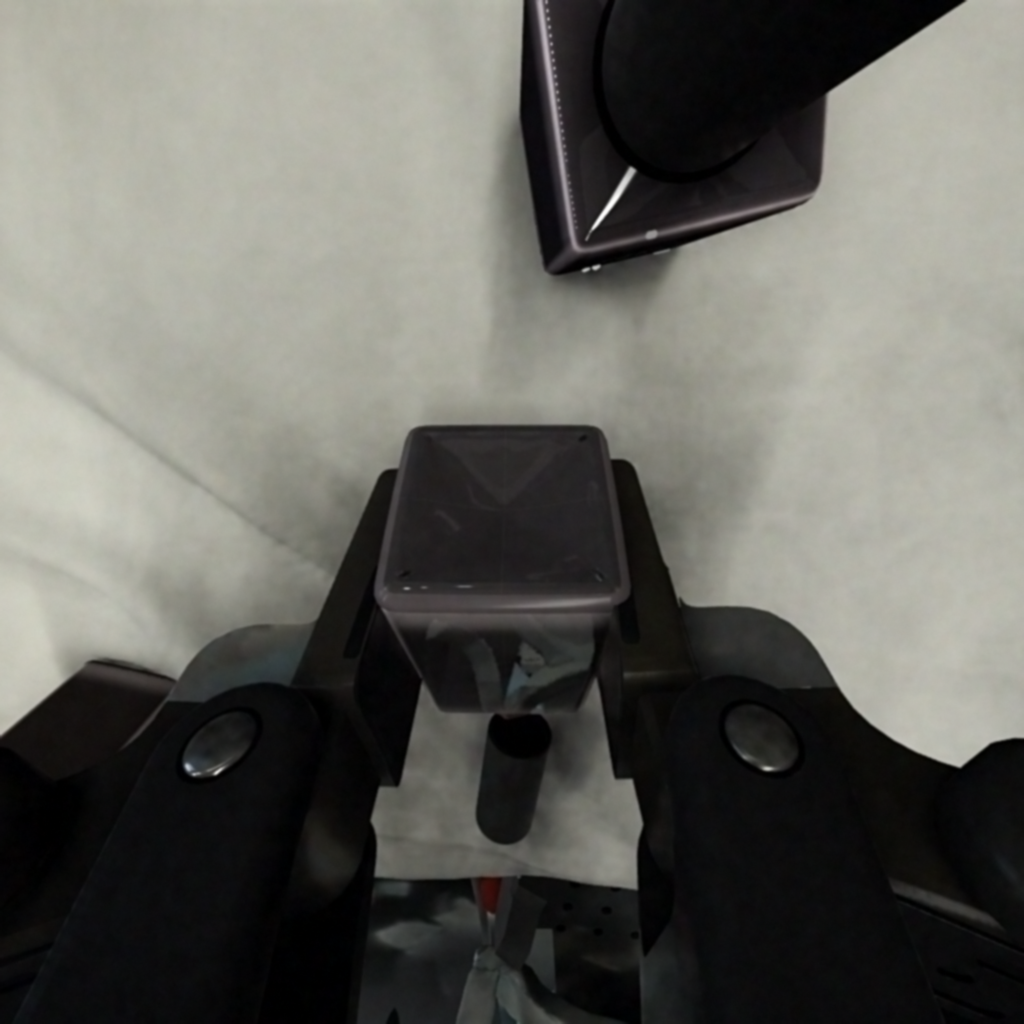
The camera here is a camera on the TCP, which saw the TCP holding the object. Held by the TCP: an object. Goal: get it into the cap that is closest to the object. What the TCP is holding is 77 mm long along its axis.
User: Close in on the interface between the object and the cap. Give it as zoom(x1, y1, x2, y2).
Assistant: zoom(280, 470, 570, 760)
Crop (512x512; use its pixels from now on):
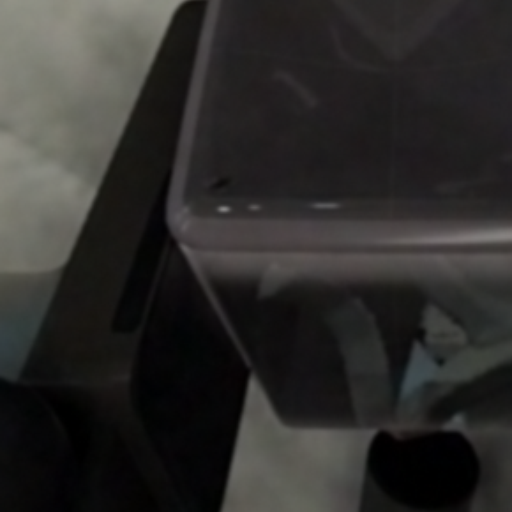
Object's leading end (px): (408, 392)
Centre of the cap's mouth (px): (423, 460)
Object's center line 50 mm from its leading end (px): (403, 233)
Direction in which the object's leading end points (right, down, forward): [0.01, 0.60, 0.80]
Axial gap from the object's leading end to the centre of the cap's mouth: 13.0 mm
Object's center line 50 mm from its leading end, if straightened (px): (464, 72)
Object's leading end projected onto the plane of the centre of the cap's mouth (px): (397, 458)

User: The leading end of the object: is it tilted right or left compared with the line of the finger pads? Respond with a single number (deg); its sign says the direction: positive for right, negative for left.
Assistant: -2

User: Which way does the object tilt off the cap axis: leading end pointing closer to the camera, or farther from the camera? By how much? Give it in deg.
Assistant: Farther, 29°

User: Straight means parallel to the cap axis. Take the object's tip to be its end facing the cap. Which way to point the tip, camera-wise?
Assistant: Toward the camera.

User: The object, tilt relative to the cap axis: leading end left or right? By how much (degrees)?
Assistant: Right, 3°

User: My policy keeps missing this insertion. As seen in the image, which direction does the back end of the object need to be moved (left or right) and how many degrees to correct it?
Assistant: Right, 3 degrees

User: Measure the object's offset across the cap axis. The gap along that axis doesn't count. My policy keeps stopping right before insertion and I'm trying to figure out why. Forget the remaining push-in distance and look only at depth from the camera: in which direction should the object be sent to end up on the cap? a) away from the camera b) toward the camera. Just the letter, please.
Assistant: a
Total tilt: 29°
